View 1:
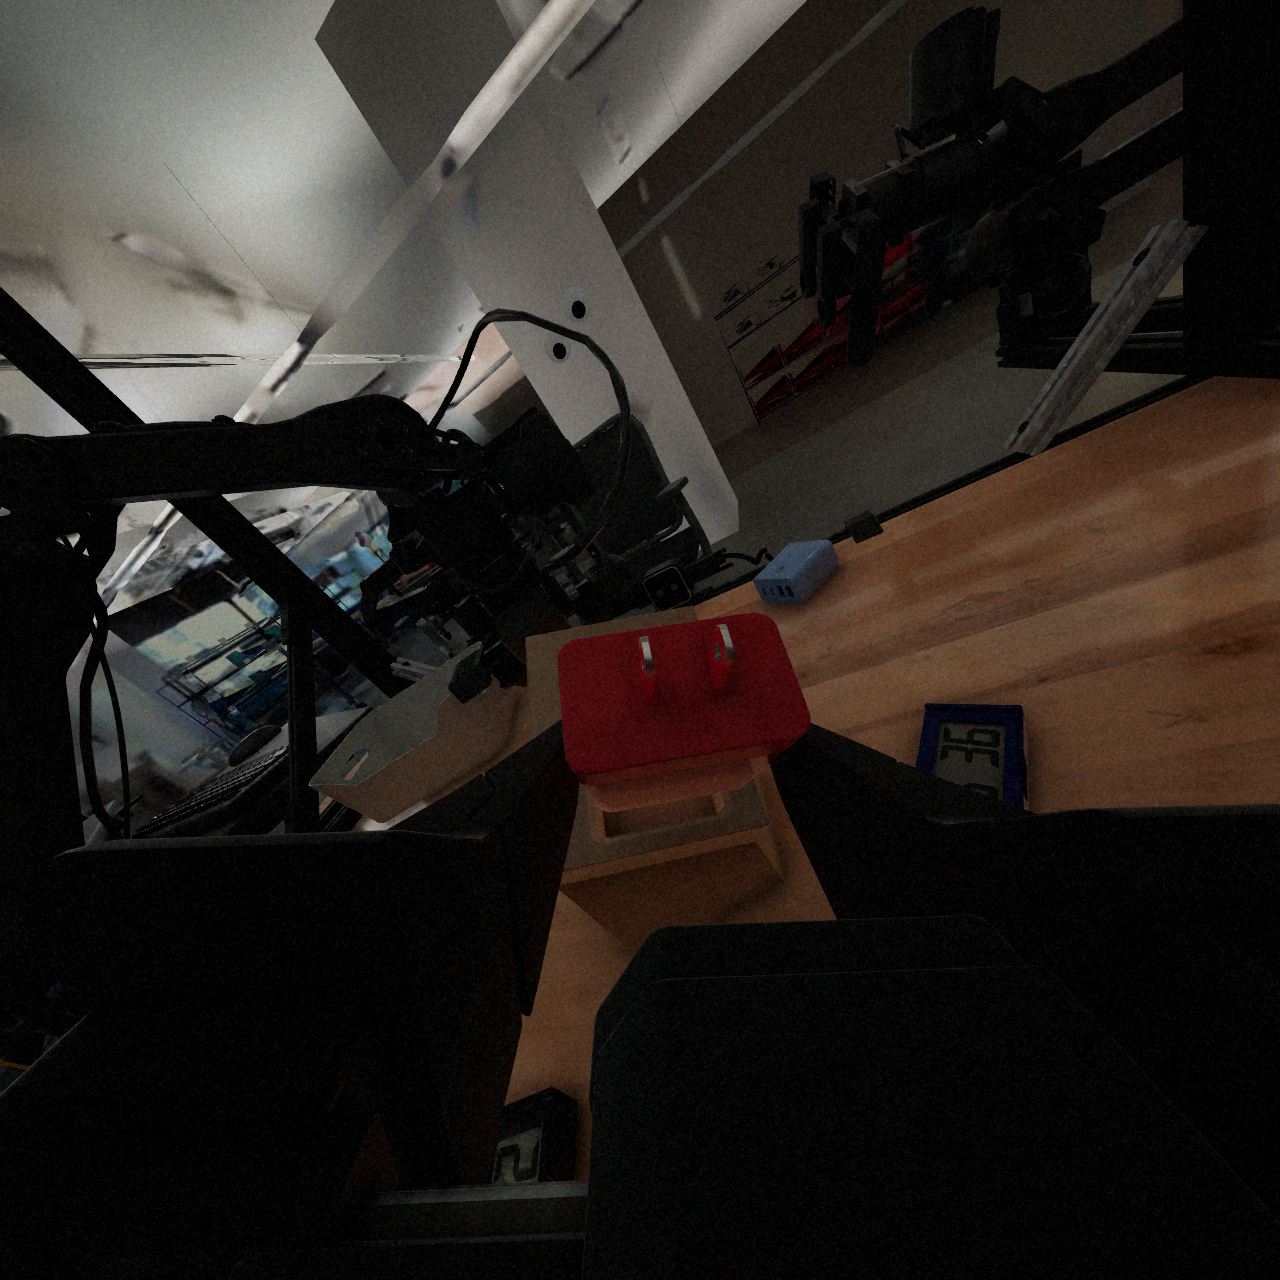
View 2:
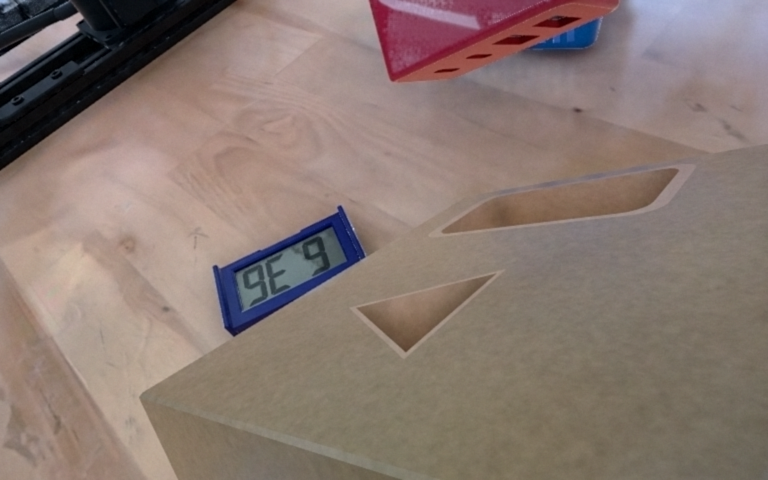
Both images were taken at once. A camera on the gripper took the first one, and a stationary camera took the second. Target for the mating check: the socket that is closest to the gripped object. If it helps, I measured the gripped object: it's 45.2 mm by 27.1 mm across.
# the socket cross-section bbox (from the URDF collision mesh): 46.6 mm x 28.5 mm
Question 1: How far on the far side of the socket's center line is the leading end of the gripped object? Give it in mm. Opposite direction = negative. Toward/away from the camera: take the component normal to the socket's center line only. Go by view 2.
3.3

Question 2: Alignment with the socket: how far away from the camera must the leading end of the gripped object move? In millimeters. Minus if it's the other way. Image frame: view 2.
-3.3

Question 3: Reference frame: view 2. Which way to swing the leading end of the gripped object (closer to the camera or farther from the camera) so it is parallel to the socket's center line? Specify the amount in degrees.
7° farther

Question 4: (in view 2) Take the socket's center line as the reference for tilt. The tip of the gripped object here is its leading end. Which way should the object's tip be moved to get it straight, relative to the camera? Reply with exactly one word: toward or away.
away

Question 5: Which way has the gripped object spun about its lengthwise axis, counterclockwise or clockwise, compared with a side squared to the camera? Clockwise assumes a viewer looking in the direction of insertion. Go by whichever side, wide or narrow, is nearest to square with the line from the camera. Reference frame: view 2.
clockwise

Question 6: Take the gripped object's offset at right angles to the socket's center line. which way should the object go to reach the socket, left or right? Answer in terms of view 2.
right

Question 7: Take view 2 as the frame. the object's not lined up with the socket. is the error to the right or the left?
to the left
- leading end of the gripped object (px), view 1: (665, 754)
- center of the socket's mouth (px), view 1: (655, 785)
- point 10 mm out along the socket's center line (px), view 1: (654, 777)
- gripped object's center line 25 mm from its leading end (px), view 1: (670, 731)
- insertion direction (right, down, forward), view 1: [0.06, 0.57, 0.82]
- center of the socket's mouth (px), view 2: (552, 202)
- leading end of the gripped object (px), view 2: (497, 48)
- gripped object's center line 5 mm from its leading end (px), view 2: (491, 25)
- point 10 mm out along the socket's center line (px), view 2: (540, 158)
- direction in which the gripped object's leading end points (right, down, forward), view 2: [0.26, 0.96, 0.10]
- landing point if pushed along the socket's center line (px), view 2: (538, 202)
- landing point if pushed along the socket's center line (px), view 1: (666, 787)

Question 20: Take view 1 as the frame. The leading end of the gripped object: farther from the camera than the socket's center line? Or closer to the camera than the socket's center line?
closer

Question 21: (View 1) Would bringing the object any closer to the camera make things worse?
Yes

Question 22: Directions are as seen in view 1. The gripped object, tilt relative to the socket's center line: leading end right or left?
left

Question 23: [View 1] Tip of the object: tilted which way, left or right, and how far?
3° to the left
